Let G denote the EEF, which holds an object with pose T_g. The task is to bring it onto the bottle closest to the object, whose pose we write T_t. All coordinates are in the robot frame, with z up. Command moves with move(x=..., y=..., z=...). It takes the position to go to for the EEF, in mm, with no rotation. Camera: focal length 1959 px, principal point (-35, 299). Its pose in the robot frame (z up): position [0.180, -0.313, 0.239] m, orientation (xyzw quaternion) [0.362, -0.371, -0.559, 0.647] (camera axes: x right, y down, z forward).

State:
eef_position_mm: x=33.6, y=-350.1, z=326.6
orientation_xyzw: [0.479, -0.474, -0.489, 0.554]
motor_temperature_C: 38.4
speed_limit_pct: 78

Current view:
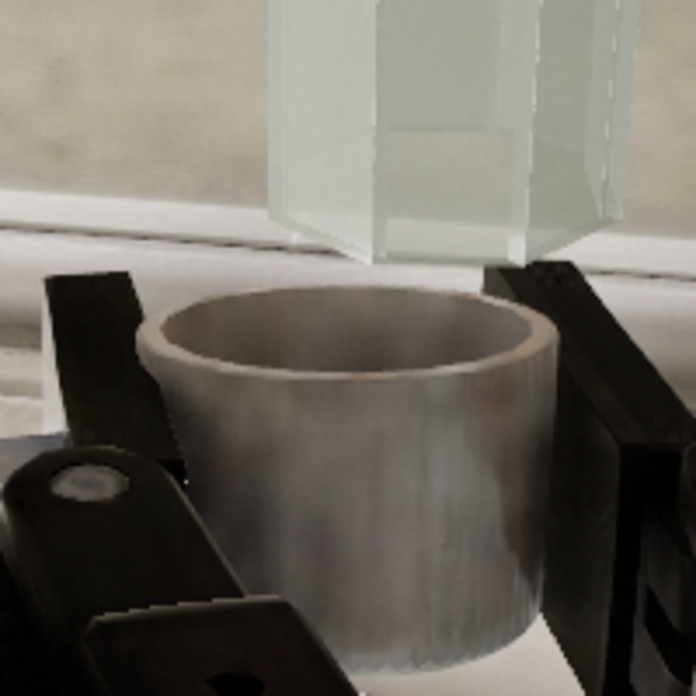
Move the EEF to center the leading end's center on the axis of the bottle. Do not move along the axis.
move(x=33.8, y=-357.0, z=326.6)
